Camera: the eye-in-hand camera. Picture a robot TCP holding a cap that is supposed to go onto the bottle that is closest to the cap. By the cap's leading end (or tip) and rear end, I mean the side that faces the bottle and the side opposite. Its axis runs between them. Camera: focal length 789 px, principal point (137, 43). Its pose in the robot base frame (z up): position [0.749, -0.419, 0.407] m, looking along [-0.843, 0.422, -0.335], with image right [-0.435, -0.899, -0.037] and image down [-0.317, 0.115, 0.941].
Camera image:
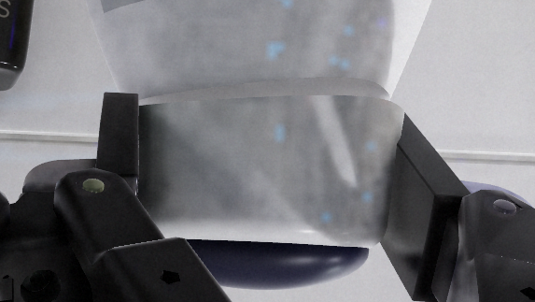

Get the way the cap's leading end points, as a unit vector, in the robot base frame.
[0.07, -0.05, -1.00]
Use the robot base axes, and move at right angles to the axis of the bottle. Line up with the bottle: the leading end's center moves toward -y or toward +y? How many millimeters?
+y, 4.7 mm
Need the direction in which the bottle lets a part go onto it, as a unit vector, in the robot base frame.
[0.00, 0.00, -1.00]
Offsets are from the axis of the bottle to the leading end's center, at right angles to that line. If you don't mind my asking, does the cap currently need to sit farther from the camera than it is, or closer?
farther
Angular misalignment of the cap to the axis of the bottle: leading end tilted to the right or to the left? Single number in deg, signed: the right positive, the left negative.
+1
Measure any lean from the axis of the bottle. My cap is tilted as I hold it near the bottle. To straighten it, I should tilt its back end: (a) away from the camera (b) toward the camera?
b
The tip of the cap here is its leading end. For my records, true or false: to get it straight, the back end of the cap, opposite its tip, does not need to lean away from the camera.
True
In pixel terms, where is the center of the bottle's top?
(252, 105)
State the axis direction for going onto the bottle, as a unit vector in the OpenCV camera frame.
[0.04, -0.94, 0.34]
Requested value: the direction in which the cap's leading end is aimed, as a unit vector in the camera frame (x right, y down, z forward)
[0.05, -0.97, 0.26]
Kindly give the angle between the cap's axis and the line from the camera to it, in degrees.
80 deg
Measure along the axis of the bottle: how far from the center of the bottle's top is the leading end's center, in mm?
5.9 mm
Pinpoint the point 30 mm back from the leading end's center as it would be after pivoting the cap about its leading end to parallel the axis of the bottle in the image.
(254, 263)
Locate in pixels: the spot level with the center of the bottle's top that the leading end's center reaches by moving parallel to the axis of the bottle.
(252, 86)
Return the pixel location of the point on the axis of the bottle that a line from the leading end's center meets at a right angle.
(252, 130)
